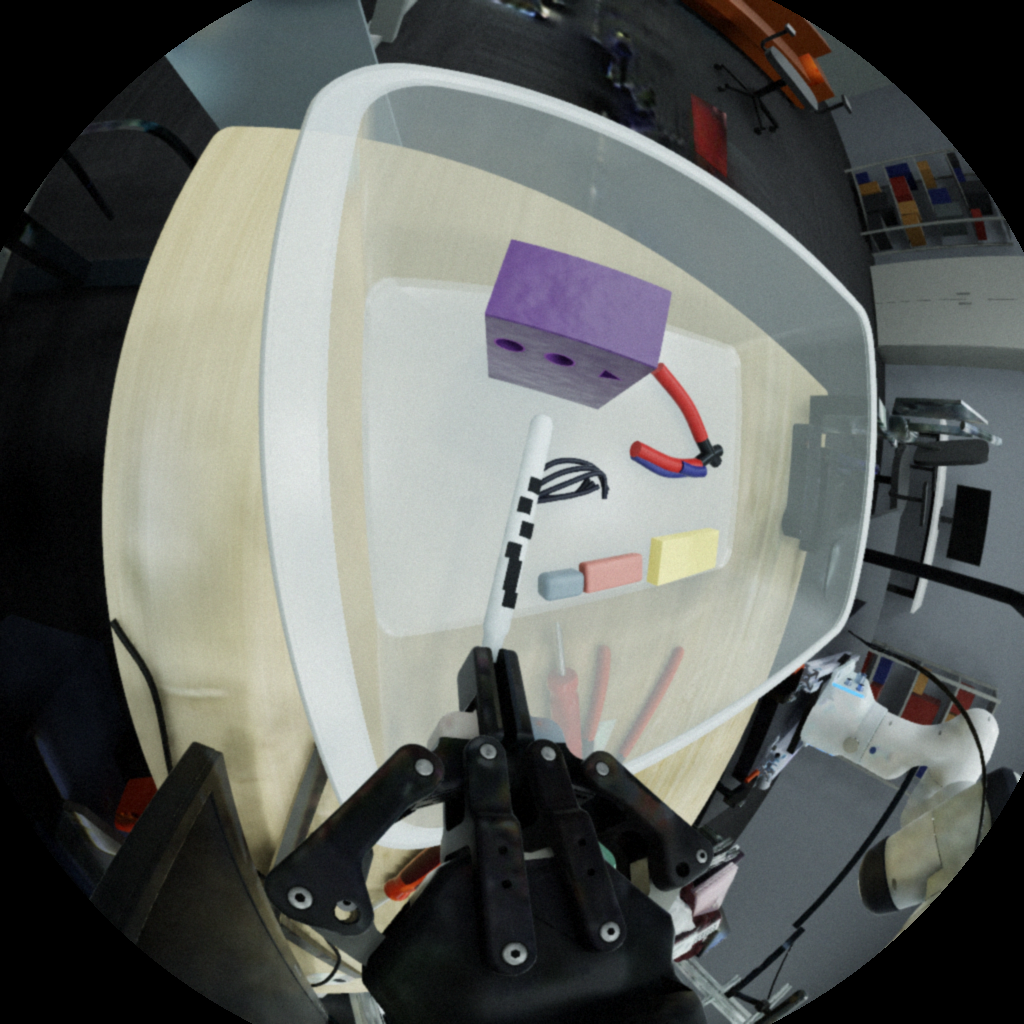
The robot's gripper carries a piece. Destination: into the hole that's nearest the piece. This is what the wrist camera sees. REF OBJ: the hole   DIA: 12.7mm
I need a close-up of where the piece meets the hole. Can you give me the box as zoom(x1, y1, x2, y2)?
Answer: zoom(450, 330, 640, 520)
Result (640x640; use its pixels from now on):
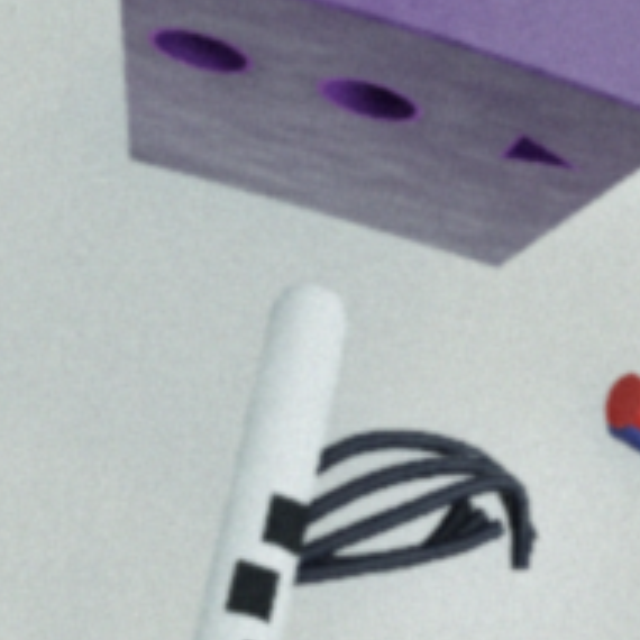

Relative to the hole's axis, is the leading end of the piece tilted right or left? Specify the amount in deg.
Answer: 3° left

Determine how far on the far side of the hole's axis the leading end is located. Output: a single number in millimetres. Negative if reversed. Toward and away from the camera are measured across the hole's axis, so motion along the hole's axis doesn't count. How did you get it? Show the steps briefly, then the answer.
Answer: Leading end at [311, 300], hole at [369, 100]
Gap along the axis ≈ 29.1 mm
Pushed straight in, it lands at [369, 94]
Its miss has a component of 5.8 px toward the camera
Scale that way ≈ 2.51 px/mm
Offset = 5.8 / 2.51 = 2.3 mm
So: -2.3

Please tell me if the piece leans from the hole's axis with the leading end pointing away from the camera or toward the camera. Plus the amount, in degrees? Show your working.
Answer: If it were straight, the piece would be seen about 79° from end-on
It's seen about 61° from end-on
Its rear end leans 79 - 61 = 18° toward the camera, so its leading end points away from the camera
So: 18° away

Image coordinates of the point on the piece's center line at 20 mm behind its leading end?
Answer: [280, 441]

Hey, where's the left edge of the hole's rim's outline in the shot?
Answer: [323, 87]

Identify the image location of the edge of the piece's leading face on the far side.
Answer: [307, 316]

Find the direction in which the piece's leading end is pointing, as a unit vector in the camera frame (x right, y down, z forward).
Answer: [0.22, -0.94, 0.26]

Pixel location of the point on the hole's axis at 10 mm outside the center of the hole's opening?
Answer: [350, 168]

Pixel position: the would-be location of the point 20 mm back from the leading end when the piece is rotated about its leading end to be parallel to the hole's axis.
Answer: [269, 450]
